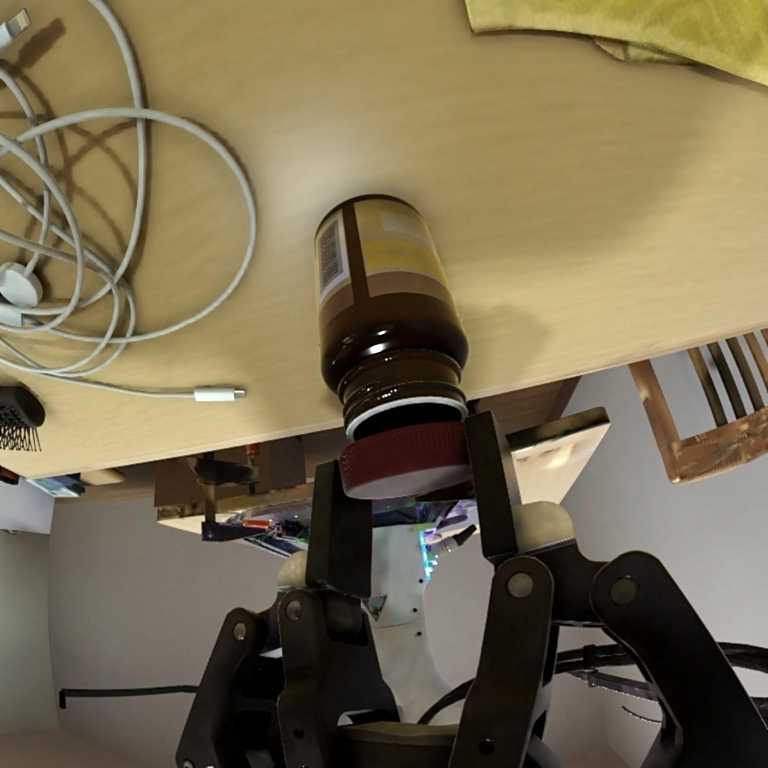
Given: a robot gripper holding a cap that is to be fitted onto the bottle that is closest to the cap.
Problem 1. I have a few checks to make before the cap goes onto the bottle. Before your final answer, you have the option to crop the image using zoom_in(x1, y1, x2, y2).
zoom_in(320, 310, 540, 530)
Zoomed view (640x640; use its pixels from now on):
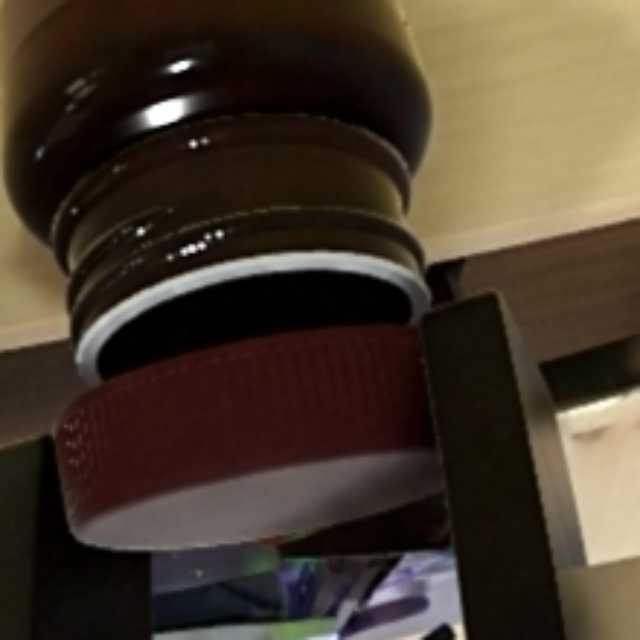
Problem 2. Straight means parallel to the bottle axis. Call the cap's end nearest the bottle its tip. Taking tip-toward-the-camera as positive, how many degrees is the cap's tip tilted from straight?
5.5 degrees
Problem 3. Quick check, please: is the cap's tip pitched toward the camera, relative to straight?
Yes
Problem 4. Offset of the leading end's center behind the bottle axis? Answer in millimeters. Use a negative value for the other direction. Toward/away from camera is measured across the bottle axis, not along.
2
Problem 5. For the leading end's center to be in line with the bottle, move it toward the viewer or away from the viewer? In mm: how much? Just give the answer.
Toward, 2 mm
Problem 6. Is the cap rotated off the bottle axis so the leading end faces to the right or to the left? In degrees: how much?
Left, 0.1 degrees
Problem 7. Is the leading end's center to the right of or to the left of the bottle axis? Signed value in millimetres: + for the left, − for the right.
0
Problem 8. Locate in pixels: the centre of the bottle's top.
(257, 347)
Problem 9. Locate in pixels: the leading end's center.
(262, 400)
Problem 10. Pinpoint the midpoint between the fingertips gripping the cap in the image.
(270, 413)
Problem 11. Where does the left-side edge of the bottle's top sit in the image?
(79, 379)
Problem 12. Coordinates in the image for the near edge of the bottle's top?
(242, 265)
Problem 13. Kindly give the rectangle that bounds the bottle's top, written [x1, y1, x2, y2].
[76, 258, 433, 414]
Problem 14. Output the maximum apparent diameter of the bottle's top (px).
361 px
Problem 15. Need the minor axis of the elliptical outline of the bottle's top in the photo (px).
142 px
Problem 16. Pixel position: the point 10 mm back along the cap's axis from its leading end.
(280, 499)
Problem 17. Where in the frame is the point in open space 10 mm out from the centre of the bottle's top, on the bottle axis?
(275, 442)
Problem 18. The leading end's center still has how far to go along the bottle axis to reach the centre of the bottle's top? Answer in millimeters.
5 mm
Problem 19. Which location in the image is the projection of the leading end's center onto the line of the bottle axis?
(265, 391)
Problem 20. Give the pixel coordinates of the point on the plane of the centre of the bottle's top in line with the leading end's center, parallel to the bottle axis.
(254, 356)
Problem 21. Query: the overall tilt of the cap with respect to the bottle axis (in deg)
5.5 degrees
